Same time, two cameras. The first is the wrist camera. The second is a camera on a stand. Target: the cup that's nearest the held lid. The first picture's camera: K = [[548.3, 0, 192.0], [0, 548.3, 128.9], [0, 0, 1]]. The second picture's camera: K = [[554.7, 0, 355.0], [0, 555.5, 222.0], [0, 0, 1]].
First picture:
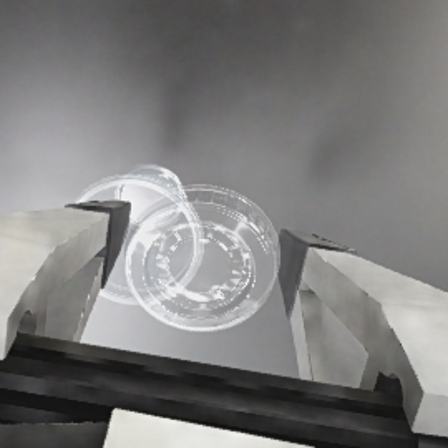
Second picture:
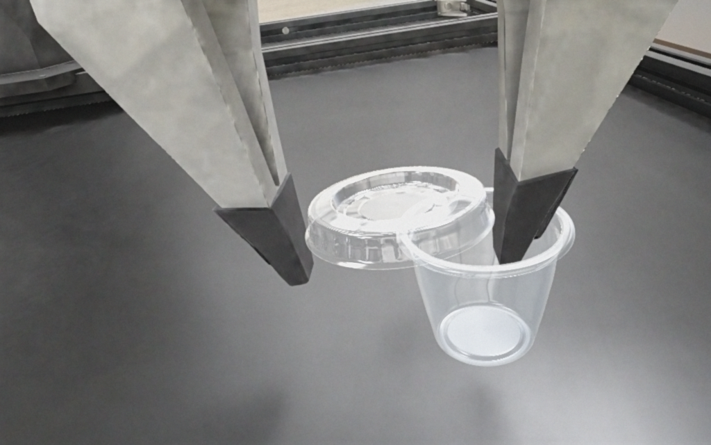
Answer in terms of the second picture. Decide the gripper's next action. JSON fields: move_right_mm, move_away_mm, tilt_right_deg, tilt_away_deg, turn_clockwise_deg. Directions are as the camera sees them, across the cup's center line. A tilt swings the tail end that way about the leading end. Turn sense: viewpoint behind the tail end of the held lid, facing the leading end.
{"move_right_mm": 20.8, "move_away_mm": 2.4, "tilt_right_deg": 2, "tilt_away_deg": -4, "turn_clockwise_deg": 0}
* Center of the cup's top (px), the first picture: (132, 243)
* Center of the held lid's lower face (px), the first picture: (200, 256)
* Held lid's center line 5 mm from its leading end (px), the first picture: (199, 266)
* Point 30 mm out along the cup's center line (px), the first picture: (111, 299)
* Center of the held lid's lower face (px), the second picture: (398, 222)
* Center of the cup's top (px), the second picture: (482, 223)
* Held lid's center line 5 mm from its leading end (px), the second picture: (396, 204)
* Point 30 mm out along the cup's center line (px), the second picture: (480, 107)
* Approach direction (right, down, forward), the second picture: [0.12, 0.87, 0.47]
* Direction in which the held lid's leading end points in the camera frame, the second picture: [0.14, 0.91, 0.40]
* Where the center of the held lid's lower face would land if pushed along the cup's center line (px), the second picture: (399, 232)
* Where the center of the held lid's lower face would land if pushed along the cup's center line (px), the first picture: (200, 252)
